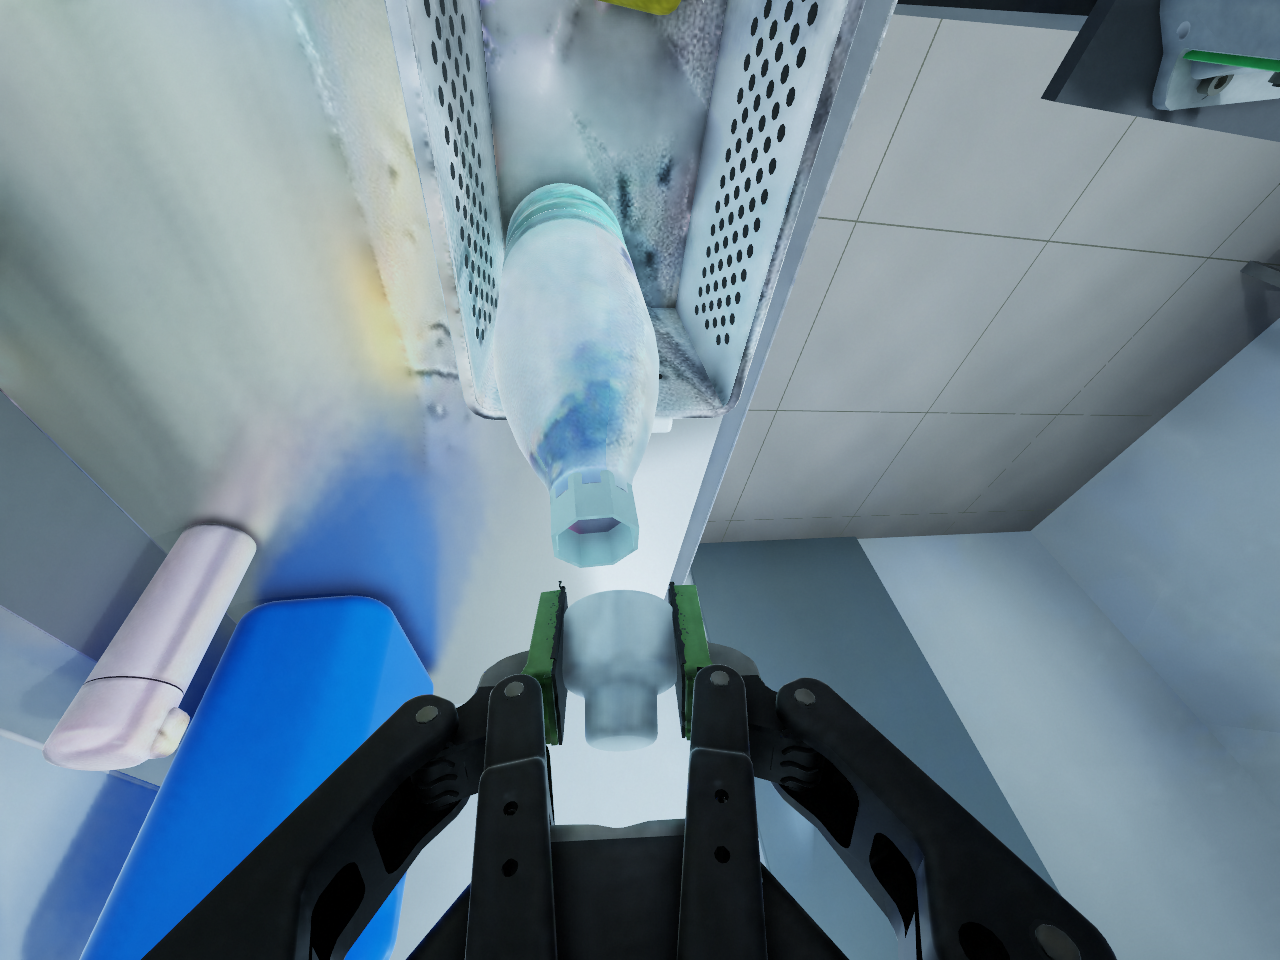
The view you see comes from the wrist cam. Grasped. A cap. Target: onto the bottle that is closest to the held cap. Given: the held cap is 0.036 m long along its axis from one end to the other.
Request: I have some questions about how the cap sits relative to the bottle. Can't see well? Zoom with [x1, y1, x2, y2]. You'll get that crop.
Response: [410, 480, 740, 810]
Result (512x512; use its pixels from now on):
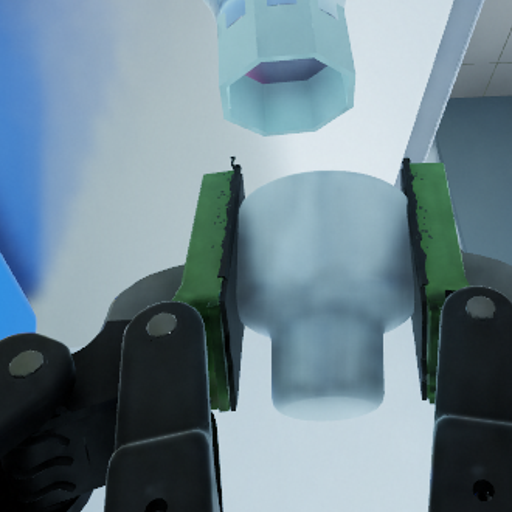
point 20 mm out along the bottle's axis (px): (297, 184)
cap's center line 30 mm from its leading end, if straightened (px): (345, 368)
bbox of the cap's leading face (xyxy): [239, 166, 410, 245]
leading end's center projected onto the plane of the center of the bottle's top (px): (315, 131)
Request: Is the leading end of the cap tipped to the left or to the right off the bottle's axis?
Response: right
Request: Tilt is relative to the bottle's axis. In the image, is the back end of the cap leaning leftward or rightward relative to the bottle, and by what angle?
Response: Leftward, 6°
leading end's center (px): (325, 209)
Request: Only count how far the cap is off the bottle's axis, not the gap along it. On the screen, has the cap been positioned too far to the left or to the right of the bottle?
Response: It has been positioned too far to the right.
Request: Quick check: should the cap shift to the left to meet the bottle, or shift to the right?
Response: It should shift to the left.
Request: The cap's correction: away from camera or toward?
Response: Toward the camera.
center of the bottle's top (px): (288, 97)
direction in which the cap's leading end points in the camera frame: [-0.04, -0.74, 0.67]
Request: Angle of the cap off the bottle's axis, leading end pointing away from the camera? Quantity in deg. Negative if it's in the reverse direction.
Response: -1
